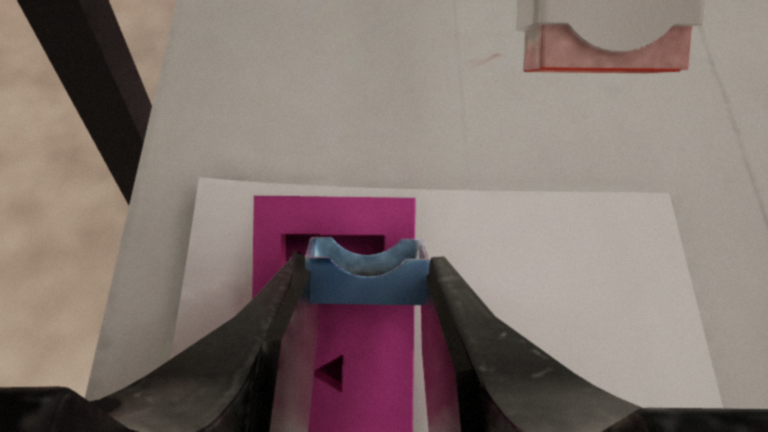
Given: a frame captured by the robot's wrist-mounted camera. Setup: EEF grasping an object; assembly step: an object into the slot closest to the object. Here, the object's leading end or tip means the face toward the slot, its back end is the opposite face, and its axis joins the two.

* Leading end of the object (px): (366, 259)
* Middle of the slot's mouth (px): (333, 256)
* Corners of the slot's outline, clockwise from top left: (281, 234), (385, 235), (384, 279), (280, 277)
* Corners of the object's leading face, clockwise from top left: (310, 236), (422, 238), (421, 281), (309, 279)
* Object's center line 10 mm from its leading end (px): (366, 273)
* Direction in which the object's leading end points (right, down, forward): [-0.04, -0.22, 0.97]
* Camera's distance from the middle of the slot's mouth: 16.8 cm
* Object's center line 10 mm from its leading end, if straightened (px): (366, 261)
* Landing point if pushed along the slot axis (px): (366, 255)

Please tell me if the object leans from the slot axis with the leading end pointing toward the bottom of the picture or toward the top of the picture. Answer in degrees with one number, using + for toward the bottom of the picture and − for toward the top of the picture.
-14

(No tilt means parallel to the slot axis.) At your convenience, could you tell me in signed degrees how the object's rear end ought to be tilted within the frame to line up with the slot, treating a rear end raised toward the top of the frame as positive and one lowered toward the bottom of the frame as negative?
+14°

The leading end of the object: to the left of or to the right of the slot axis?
Right

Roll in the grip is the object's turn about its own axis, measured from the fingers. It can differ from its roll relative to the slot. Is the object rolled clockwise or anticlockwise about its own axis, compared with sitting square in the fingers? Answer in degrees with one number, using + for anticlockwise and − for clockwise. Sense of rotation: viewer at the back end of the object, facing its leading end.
-1

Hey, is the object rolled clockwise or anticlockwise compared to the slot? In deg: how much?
1° clockwise

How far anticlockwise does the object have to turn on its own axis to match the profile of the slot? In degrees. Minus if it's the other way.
1

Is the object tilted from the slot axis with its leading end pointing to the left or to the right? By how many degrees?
1° left

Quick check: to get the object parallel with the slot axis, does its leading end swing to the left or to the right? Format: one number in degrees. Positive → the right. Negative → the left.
1
